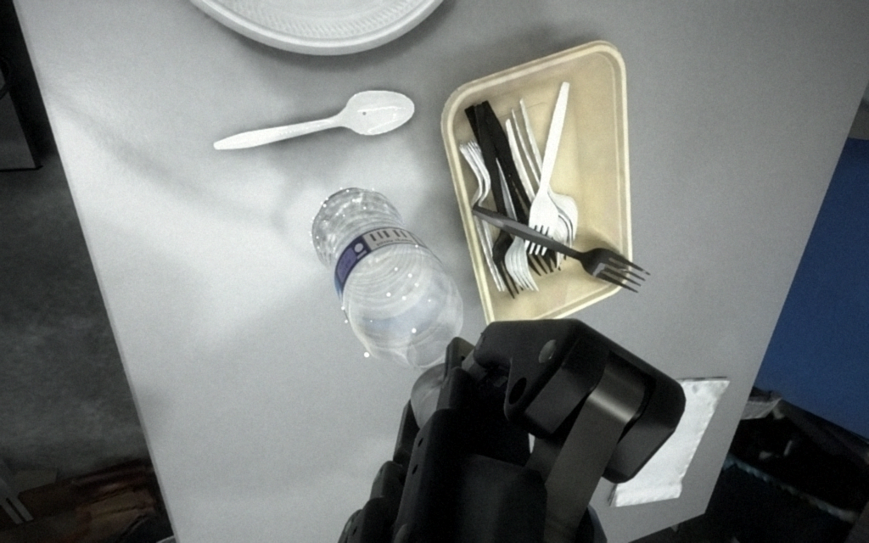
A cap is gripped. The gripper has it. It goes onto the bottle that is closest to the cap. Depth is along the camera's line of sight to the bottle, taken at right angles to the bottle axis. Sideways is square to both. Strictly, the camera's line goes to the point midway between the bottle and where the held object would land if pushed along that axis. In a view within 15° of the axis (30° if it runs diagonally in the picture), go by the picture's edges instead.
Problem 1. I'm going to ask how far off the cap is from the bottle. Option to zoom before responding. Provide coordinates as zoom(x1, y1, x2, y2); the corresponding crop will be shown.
zoom(360, 280, 530, 450)
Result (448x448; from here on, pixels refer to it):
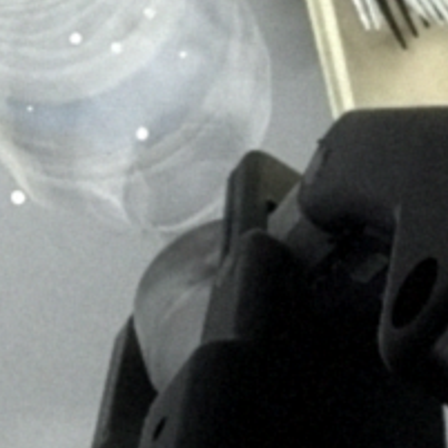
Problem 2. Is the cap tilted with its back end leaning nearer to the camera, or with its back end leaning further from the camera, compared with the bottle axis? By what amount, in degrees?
3° nearer
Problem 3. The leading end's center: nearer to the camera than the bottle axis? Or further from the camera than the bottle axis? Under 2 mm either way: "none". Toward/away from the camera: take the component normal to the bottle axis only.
Nearer
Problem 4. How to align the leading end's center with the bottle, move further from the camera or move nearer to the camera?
Further
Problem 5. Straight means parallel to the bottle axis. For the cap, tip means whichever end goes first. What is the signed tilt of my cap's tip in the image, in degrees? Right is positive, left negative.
6°
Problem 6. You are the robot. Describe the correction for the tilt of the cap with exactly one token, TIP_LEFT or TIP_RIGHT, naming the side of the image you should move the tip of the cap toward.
TIP_LEFT
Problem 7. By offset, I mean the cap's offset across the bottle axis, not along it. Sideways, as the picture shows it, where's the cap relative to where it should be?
Too far left
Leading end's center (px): (226, 293)
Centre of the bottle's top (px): (207, 211)
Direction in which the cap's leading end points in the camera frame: [-0.23, -0.41, 0.88]
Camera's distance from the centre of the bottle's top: 21.3 cm
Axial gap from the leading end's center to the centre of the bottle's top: 23 mm
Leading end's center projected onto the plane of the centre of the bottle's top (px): (176, 209)
